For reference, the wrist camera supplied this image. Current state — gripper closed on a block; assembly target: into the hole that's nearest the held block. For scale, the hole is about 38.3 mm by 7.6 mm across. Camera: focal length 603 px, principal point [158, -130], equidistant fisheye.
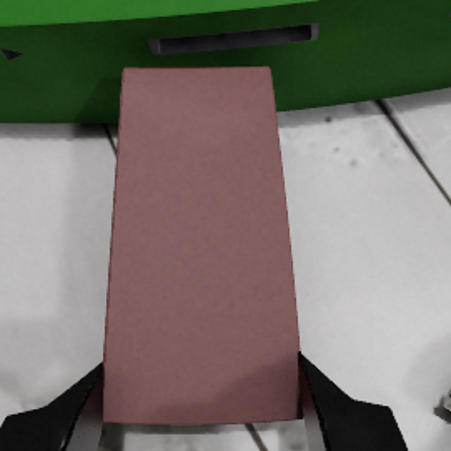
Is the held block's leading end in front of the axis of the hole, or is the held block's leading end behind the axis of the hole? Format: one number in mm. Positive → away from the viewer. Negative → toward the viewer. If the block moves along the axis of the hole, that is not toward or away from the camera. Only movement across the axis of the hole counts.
+4.9
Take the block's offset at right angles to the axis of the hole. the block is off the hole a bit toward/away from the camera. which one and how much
away, 4.9 mm
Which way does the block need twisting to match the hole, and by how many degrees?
Counterclockwise, 12.0°
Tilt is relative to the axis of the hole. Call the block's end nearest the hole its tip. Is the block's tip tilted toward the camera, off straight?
Yes.
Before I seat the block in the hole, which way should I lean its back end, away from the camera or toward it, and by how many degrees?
Toward the camera, by 4.3 degrees.
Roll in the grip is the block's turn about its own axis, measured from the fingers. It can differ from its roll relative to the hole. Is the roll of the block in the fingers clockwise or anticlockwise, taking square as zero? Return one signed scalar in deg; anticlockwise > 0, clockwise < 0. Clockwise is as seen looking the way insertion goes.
-7.4
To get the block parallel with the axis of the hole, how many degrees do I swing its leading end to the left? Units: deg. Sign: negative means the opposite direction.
-0.8
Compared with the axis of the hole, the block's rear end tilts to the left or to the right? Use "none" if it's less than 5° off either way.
none
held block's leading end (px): [196, 71]
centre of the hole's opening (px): [233, 40]
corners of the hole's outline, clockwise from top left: [153, 39], [311, 24], [311, 39], [159, 54]
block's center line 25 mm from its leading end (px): [198, 169]
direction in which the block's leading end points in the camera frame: [0.01, -0.74, 0.68]
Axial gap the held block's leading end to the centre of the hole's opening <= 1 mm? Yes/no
no
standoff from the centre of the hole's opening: 5.7 mm
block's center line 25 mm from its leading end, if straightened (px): [196, 167]
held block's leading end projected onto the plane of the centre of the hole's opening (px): [196, 51]
